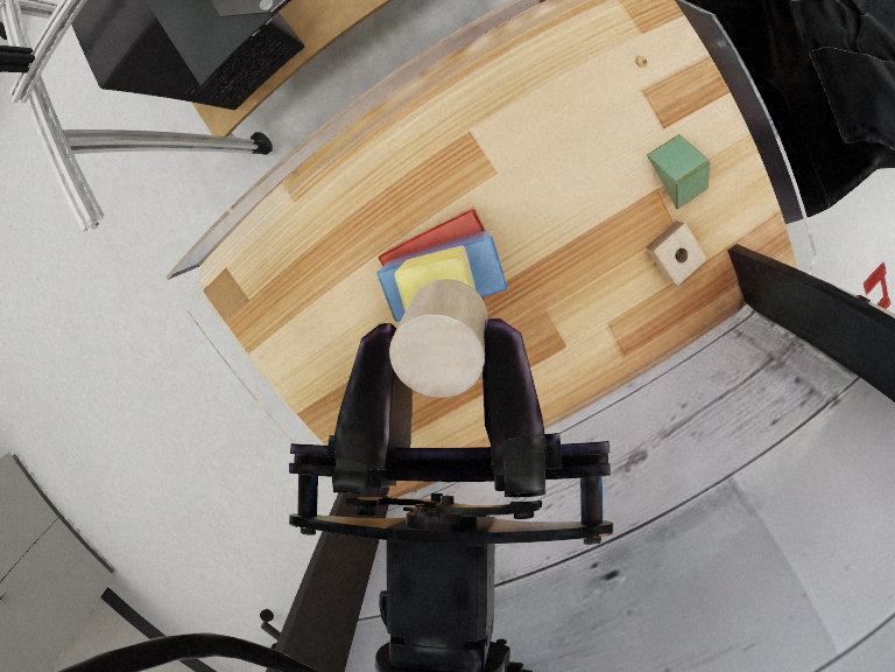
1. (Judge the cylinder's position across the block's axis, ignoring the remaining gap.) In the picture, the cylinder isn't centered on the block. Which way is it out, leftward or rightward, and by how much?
Rightward, 6.6 mm

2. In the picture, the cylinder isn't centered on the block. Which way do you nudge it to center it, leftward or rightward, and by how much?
Leftward, 6.6 mm

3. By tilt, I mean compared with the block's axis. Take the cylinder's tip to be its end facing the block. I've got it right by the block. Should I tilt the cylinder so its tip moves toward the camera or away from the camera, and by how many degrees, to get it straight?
Tip away from the camera, 6.8°

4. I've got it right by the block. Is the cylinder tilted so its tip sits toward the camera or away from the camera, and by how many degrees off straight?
Tip toward the camera, 6.8°

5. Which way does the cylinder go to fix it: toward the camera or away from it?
Away from the camera, 2.9 mm.
